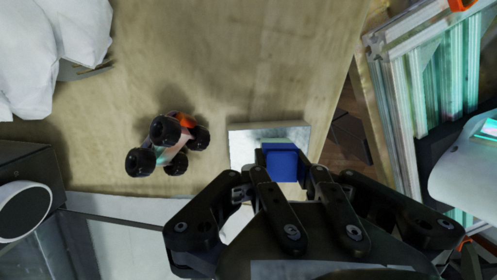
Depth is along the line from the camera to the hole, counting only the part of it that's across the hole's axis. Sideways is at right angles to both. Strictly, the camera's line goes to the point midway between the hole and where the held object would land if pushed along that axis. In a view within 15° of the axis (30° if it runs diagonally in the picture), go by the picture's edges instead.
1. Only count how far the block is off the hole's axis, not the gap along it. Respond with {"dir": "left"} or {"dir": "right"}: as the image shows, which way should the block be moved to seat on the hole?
{"dir": "left"}
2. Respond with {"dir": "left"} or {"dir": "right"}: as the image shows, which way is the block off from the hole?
{"dir": "right"}
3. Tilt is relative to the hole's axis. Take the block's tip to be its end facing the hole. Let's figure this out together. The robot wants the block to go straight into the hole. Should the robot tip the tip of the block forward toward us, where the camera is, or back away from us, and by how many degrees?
Forward toward us, 12 degrees.
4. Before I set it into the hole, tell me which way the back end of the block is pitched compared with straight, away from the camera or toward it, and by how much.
Toward the camera by 12°
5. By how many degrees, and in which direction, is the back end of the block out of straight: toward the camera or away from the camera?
12°, toward the camera
